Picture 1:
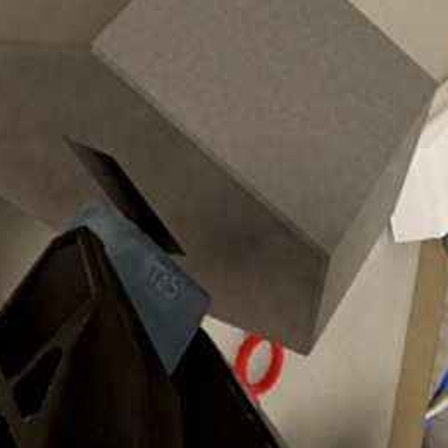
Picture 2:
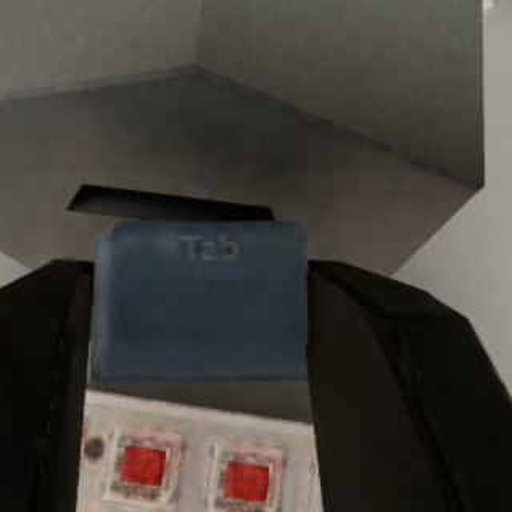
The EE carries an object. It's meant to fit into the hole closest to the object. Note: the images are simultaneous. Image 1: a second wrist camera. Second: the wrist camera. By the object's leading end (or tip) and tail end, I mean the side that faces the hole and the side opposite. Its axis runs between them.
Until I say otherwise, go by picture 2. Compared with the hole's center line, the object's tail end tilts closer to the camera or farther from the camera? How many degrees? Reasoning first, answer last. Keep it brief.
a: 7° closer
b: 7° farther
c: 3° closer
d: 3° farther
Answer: Leading end at (205, 224)
10 mm back along its center line: (207, 306)
If it were straight, that would be at (196, 304)
The difference has a component of 1.3 px farther from the camera
At about 2.07 px/mm, that's 1.3 / 2.07 = 0.6 mm
Its tail end leans asin(0.6 / 10) = 3° that way, so its leading end points closer to the camera
Answer: d

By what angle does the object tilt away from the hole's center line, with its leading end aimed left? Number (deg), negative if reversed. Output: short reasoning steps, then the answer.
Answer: Leading end at (205, 224)
10 mm back along its center line: (207, 306)
If it were straight, that would be at (196, 304)
The difference has a component of 11.3 px right
At about 8.52 px/mm, that's 11.3 / 8.52 = 1.3 mm
Its tail end leans asin(1.3 / 10) = 7° that way, so its leading end points left
Answer: 7

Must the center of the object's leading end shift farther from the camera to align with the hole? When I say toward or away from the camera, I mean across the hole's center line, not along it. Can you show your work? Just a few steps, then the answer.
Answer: Picture 2: leading end at (205, 224), hole at (174, 210)
Picture 1: leading end at (161, 251), hole at (129, 202)
Let g be the gap along the axis, d the offset away from picture 2's camera, and s the offset to the right in picture 2
s ≈ 4.1 mm
In picture 2 it looks 1.2 mm out along the axis: 0.94 g + 0.33 d - 0.01 s = 1.2
In picture 1 it looks 8.5 mm across the axis (right is positive): -0.58 d + 0.81 s = 8.5
Solving: g = 4.5 mm, d = -8.9 mm
Answer: Yes
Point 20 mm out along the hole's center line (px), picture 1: (50, 300)
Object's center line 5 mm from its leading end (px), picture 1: (143, 278)
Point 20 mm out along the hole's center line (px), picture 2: (155, 361)
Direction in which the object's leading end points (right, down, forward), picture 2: [-0.01, -0.95, 0.32]
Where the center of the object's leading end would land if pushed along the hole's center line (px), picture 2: (209, 190)
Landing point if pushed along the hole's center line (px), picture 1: (178, 229)

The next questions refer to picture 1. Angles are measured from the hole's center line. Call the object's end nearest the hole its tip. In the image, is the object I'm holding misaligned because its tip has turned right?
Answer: No

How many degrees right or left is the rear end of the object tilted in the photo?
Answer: 4° right.
